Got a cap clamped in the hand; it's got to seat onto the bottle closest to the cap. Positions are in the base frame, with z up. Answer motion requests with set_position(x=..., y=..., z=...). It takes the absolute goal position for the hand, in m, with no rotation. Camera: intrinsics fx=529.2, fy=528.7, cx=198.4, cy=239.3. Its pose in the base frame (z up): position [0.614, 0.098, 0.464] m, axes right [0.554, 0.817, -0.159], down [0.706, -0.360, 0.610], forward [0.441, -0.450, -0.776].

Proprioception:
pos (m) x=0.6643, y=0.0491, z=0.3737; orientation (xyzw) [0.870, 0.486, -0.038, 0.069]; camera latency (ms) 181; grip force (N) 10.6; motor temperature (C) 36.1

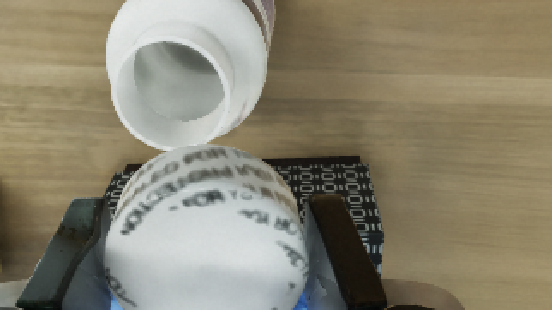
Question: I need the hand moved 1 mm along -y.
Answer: set_position(x=0.6643, y=0.0481, z=0.3737)
